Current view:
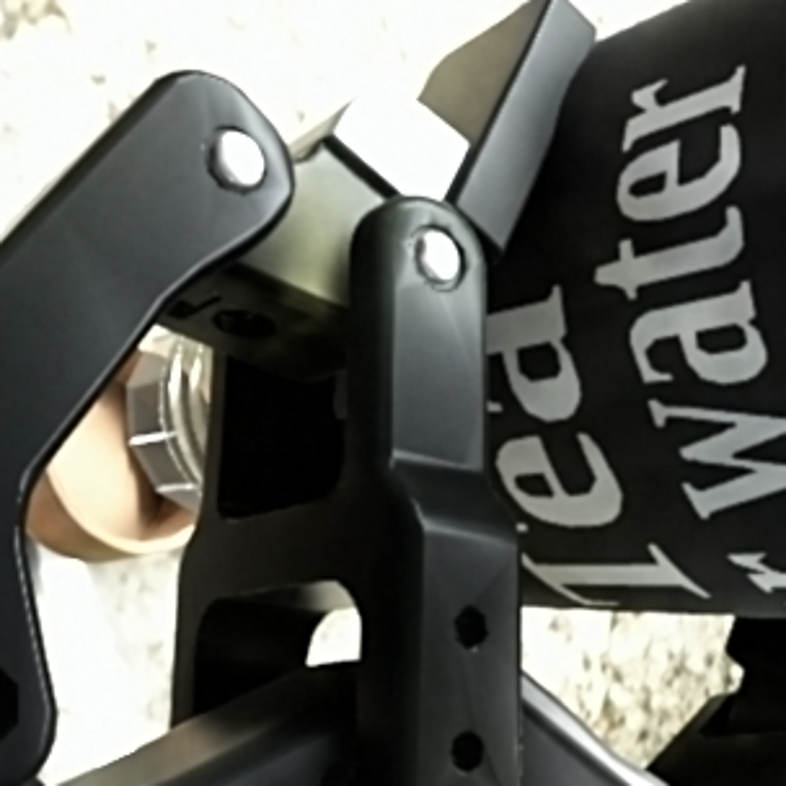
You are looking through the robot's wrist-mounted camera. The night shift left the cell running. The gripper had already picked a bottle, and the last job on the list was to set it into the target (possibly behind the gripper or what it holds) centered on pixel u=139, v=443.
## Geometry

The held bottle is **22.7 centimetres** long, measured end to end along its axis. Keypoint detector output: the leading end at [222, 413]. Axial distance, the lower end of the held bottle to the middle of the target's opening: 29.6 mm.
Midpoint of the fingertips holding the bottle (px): [723, 214]
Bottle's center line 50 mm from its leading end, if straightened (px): [399, 350]
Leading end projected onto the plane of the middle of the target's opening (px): [141, 441]

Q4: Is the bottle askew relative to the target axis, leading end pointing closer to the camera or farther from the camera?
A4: Farther

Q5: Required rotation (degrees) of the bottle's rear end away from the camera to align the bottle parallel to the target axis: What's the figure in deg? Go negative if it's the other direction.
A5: 10

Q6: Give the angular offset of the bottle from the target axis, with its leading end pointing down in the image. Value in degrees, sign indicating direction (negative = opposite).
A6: -4

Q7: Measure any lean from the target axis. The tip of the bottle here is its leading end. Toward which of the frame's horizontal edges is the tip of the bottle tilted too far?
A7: Toward the top edge
